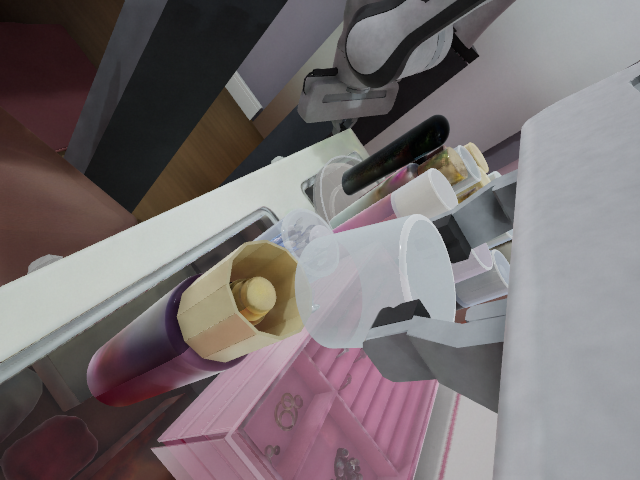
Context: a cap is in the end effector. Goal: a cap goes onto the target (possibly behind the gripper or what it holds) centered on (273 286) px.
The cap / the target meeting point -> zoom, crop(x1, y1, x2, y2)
crop(150, 100, 480, 430)
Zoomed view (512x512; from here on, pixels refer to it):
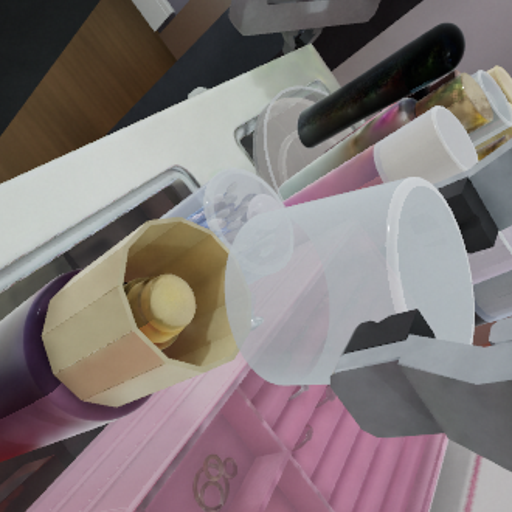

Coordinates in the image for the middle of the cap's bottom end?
(282, 296)

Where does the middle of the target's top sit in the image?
(191, 289)

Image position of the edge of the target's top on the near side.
(127, 319)

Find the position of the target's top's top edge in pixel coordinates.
(155, 217)

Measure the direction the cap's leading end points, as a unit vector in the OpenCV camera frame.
[-0.78, 0.19, 0.60]

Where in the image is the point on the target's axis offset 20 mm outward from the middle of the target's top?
(239, 262)

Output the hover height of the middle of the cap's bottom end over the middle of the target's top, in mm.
8

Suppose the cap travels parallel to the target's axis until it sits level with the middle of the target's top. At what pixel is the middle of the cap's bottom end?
(263, 305)

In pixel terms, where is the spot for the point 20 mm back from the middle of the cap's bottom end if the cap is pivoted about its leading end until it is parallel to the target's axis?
(334, 271)

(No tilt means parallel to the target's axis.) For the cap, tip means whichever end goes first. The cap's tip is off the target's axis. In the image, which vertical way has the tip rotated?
Up

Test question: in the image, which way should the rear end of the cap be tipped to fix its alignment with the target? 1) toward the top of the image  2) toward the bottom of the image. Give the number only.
1

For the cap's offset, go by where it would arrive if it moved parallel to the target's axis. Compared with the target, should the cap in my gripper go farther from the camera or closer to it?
It should go closer to the camera.

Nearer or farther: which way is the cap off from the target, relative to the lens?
Farther

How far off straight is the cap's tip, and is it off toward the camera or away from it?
2°, toward the camera
